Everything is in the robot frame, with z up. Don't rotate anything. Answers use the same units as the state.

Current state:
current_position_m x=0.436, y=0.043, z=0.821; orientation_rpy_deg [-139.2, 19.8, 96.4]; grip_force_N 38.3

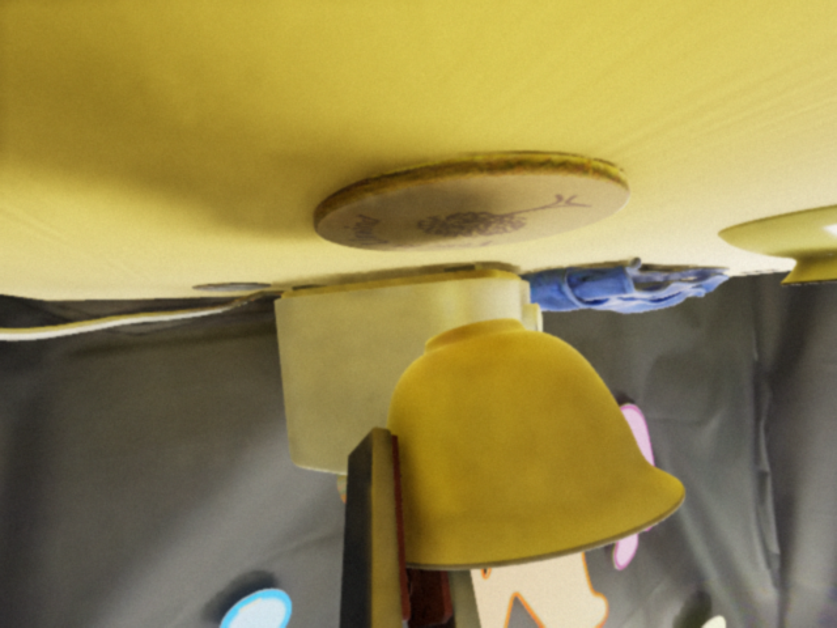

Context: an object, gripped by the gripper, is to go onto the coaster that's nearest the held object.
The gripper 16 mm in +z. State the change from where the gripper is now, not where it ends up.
x=0.000, y=0.000, z=0.016
